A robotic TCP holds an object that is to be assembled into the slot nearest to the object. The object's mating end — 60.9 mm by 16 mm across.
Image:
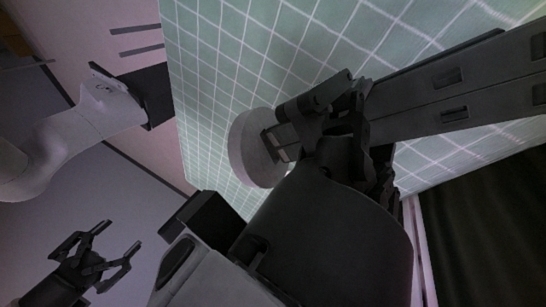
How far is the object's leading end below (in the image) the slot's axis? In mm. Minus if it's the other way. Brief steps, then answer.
Leading end at (275, 146), slot at (270, 147)
Gap along the axis ≈ 10.5 mm
Pushed straight in, it lands at (269, 146)
Its miss has a component of 1.0 px up in the image
Scale that way ≈ 0.63 px/mm
Offset = 1.0 / 0.63 = 1.6 mm
Answer: -1.6

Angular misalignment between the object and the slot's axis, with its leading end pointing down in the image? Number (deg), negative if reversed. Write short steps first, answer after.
Leading end at (275, 146)
50 mm back along its center line: (301, 138)
If it were straight, that would be at (305, 143)
The difference has a component of 5.5 px up in the image
At about 0.74 px/mm, that's 5.5 / 0.74 = 7.4 mm
Its rear end leans asin(7.4 / 50) = 9° that way, so its leading end points down in the image
Answer: +9

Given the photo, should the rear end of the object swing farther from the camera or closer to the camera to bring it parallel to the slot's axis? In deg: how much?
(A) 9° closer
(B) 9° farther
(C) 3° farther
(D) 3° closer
B
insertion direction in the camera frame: [-0.81, 0.05, 0.59]
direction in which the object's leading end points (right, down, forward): [-0.69, 0.18, 0.70]
